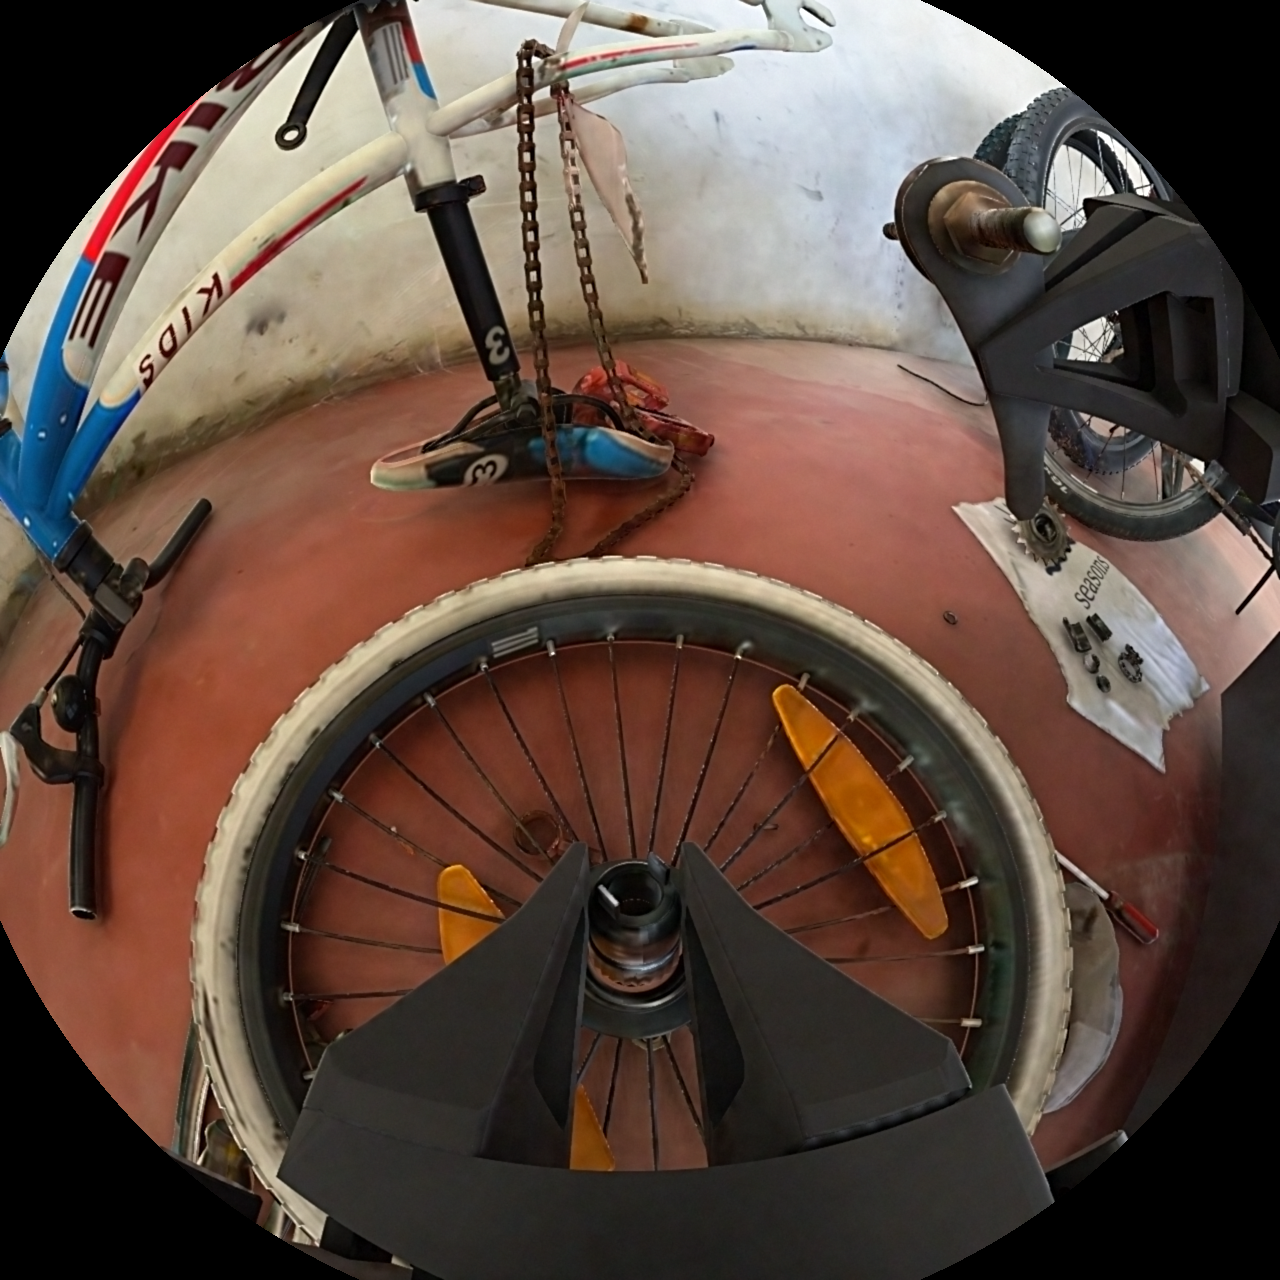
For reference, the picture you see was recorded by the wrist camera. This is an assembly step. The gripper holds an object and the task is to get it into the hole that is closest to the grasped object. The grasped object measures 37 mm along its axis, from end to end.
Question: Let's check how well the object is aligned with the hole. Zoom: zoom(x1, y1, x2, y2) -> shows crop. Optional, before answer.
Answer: zoom(530, 840, 780, 1090)
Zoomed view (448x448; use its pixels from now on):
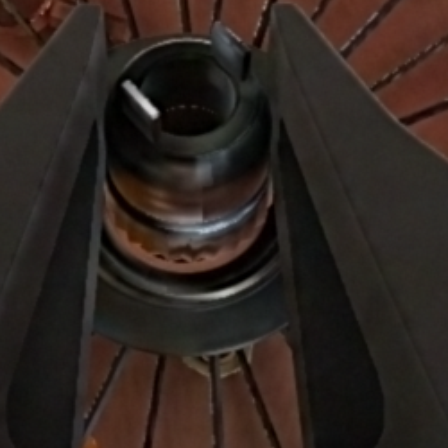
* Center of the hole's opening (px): [185, 190]
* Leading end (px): [188, 197]
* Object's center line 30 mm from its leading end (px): [186, 98]
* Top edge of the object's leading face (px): [189, 133]
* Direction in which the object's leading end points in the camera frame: [0.00, 0.88, 0.48]
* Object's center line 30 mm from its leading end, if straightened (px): [192, 185]
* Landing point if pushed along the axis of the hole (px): [187, 201]
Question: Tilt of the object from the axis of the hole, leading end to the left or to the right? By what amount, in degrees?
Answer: Right, 1.2°
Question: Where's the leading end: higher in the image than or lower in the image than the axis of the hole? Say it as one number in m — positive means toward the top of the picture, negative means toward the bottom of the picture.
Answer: -0.0019
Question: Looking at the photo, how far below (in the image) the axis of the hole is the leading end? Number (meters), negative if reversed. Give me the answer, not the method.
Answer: 0.0019
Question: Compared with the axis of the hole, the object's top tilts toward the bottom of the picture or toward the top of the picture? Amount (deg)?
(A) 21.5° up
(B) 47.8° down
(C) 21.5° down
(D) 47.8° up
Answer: A
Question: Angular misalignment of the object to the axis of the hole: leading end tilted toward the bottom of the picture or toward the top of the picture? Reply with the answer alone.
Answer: Down
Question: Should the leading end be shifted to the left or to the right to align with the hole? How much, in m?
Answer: Left, 0.0003 m
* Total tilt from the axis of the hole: 21.5°
